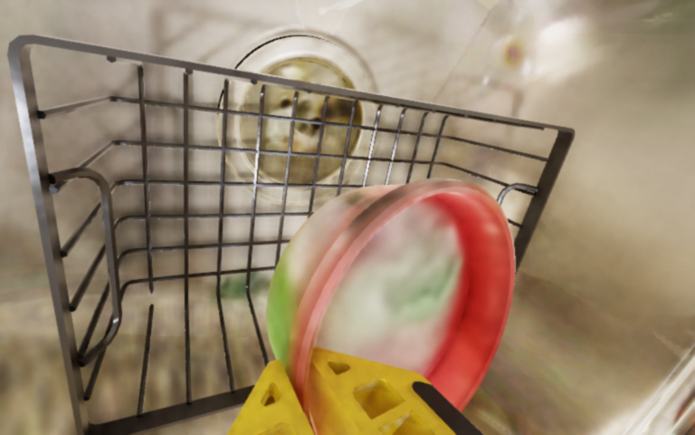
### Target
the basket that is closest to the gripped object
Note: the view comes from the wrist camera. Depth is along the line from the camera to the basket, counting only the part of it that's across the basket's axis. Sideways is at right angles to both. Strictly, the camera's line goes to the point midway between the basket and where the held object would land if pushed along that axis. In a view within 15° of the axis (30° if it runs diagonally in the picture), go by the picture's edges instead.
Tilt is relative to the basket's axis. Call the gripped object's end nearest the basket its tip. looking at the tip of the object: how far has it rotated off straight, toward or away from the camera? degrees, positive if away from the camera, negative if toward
+3°

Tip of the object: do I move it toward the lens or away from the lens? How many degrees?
Toward the lens, 3°

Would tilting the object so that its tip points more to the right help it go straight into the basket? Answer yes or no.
yes

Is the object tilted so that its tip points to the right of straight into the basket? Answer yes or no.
no
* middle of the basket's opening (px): (362, 254)
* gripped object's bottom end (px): (365, 288)
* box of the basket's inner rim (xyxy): [25, 39, 560, 427]
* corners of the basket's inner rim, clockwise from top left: (25, 39), (560, 128), (479, 328), (88, 427)
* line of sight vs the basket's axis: 43 deg
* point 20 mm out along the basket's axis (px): (381, 274)
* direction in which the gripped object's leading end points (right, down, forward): [-0.57, -0.22, 0.79]

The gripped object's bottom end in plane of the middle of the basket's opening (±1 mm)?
no
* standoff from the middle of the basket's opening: 25.6 mm
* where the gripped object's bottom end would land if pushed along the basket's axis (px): (342, 261)
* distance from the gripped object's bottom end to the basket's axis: 12.0 mm
